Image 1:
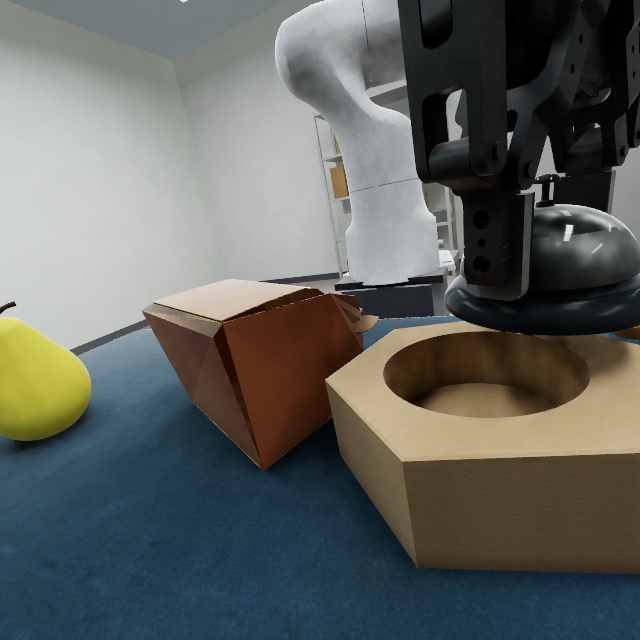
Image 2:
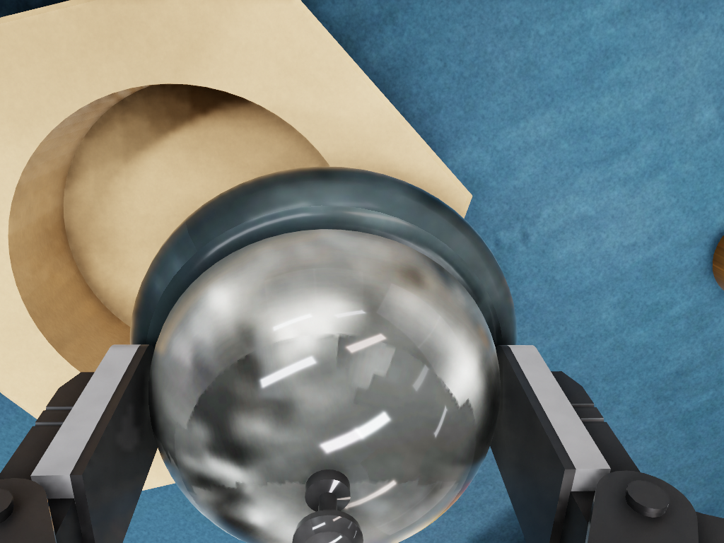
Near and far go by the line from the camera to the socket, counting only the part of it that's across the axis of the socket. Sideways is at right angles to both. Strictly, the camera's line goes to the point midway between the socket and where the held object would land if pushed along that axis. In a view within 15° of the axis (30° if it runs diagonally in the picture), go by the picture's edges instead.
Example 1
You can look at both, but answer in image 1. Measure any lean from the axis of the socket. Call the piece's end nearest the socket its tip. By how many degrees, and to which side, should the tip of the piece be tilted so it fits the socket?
3° to the right
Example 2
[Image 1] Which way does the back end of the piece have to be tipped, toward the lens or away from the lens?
Away from the lens
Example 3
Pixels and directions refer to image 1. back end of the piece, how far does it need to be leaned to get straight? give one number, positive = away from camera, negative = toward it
+2°
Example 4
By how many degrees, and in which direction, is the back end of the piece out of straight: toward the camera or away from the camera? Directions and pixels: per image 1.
2°, toward the camera
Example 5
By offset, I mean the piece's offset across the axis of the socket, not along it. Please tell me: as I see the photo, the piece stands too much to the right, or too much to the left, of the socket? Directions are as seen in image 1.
Too much to the right
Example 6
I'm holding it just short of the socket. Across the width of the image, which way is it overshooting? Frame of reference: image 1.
To the right.
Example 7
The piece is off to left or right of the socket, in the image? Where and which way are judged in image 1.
Right
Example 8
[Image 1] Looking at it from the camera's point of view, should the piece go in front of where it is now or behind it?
front
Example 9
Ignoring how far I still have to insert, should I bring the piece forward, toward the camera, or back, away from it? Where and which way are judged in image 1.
I should bring it forward.
